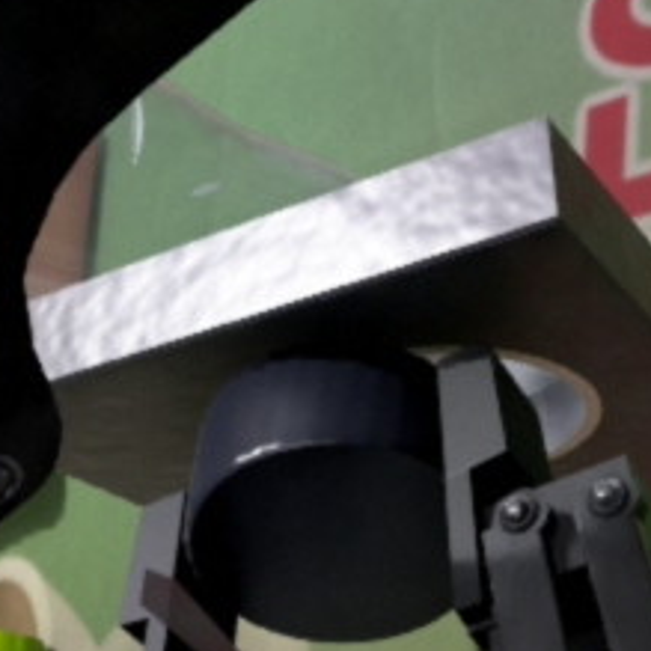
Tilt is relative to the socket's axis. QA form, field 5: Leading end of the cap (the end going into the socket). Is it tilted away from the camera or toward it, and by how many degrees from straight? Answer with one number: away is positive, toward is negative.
22°

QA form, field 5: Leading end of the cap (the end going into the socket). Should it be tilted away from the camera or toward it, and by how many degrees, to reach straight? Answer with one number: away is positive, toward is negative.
-22°

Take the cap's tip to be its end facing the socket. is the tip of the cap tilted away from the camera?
yes

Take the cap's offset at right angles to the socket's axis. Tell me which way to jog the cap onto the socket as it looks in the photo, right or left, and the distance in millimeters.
Right, 12.9 millimeters

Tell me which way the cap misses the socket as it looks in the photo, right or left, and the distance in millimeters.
Left, 12.9 millimeters

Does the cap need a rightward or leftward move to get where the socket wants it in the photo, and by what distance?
Rightward, 12.9 mm

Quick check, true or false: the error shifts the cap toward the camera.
True

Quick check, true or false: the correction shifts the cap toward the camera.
False
